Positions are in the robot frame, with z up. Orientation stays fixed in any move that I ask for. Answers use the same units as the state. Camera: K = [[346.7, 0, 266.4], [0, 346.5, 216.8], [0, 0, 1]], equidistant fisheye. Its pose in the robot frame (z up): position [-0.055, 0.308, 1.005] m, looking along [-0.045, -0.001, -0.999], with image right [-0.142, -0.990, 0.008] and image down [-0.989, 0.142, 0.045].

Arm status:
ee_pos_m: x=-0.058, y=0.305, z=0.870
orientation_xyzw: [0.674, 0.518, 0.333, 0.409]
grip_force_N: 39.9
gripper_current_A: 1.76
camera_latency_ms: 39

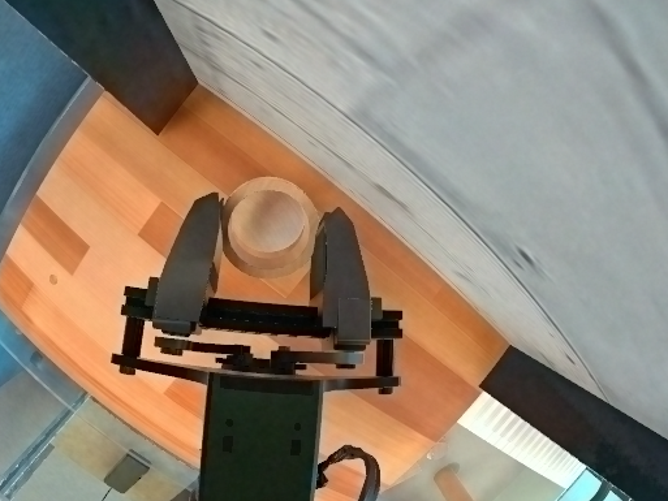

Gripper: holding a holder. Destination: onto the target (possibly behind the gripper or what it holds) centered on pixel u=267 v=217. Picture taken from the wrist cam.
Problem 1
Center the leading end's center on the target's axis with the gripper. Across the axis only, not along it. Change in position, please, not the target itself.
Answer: x=0.001, y=0.000, z=0.000
